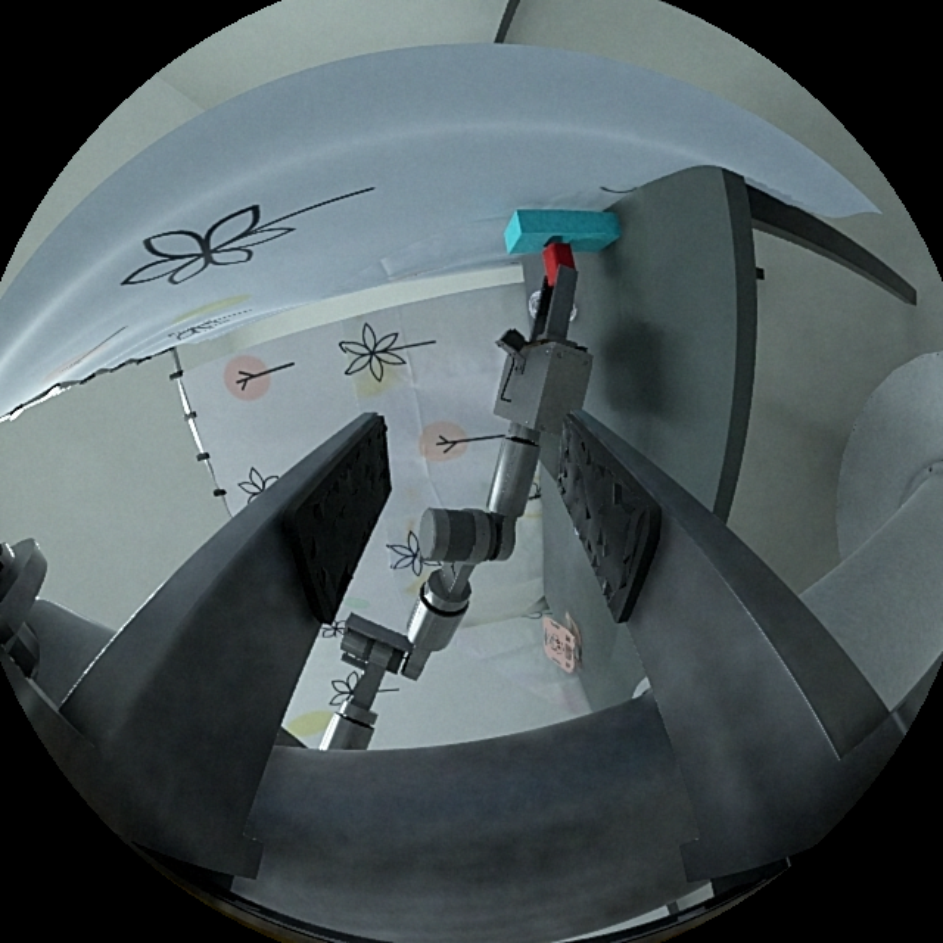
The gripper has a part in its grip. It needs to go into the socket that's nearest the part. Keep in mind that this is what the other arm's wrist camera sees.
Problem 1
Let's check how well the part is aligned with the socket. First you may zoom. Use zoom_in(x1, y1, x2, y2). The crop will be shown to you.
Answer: zoom_in(480, 190, 630, 340)
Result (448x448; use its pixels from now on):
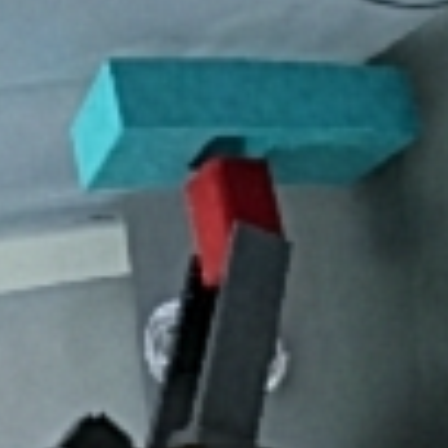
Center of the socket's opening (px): (232, 152)
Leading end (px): (225, 170)
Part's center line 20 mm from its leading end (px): (234, 215)
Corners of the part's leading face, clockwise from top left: (180, 184), (212, 155), (271, 155), (236, 183)
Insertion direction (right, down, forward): [-0.15, -0.95, -0.26]
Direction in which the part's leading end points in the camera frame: [-0.17, -0.94, -0.28]
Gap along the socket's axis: 1.9 mm
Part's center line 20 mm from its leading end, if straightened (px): (234, 215)
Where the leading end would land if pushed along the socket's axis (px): (224, 166)
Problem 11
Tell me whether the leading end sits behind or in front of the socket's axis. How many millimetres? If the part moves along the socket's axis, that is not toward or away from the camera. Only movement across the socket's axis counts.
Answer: Can't tell exactly from this view: probably between 0.0 mm and 22.0 mm behind. A closer look or another angle would help.
